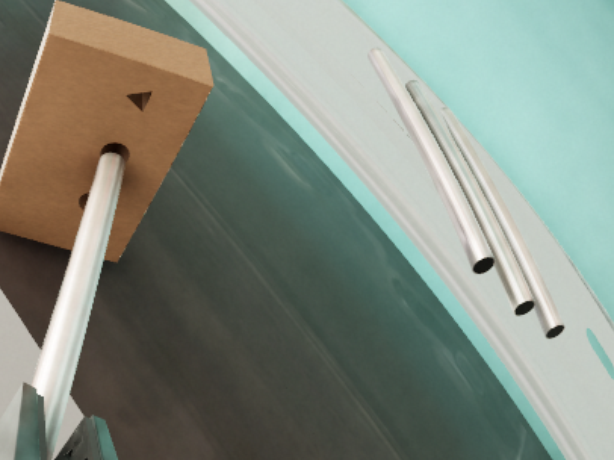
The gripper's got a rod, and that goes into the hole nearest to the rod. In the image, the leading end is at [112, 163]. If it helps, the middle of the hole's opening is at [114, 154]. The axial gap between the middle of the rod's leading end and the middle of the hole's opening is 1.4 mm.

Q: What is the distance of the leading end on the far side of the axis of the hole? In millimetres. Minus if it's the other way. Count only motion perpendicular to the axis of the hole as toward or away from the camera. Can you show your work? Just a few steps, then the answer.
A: Leading end at [112, 163], hole at [114, 154]
Gap along the axis ≈ 1.4 mm
Pushed straight in, it lands at [112, 161]
Its miss has a component of 7.3 px away from the camera
Scale that way ≈ 1.83 px/mm
Offset = 7.3 / 1.83 = 4.0 mm
So: 4.0
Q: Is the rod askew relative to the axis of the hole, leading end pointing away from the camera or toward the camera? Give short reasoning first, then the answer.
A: Leading end at [112, 163]
50 mm back along its center line: [92, 238]
If it were straight, that would be at [108, 250]
The difference has a component of 10.1 px toward the camera
At about 1.88 px/mm, that's 10.1 / 1.88 = 5.4 mm
Its back end leans asin(5.4 / 50) = 6° that way, so its leading end points away from the camera
So: Away
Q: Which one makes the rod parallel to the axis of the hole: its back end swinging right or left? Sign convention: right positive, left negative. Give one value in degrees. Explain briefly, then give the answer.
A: Leading end at [112, 163]
50 mm back along its center line: [92, 238]
If it were straight, that would be at [108, 250]
The difference has a component of 16.5 px left
At about 2.73 px/mm, that's 16.5 / 2.73 = 6.0 mm
Its back end leans asin(6.0 / 50) = 7° that way, so its leading end points right
So: 7
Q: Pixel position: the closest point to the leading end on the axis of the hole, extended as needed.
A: [114, 156]
